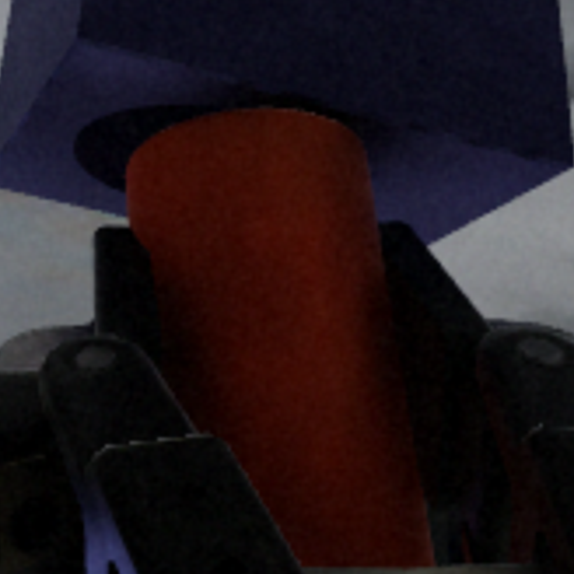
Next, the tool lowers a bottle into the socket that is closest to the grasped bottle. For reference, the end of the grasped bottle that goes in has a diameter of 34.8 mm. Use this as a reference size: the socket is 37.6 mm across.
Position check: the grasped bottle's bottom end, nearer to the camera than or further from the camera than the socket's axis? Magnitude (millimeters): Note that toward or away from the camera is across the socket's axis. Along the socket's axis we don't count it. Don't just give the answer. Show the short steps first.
Leading end at [243, 159], socket at [194, 161]
Gap along the axis ≈ 2.5 mm
Pushed straight in, it lands at [244, 144]
Its miss has a component of 20.9 px nearer to the camera
Scale that way ≈ 2.8 px/mm
Offset = 20.9 / 2.8 = 7.5 mm
Answer: 7.5 mm nearer

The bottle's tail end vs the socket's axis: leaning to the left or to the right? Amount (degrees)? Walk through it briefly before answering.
Leading end at [243, 159]
50 mm back along its center line: [283, 527]
If it were straight, that would be at [224, 526]
The difference has a component of 58.8 px to the right
At about 8.18 px/mm, that's 58.8 / 8.18 = 7.2 mm
Its tail end leans asin(7.2 / 50) = 8° that way, so its leading end points to the left
Answer: 8 degrees right

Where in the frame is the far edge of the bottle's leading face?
[239, 207]

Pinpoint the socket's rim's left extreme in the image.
[73, 152]

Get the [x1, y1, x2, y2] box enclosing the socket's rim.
[73, 104, 319, 209]

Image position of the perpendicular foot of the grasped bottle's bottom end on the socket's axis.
[193, 176]
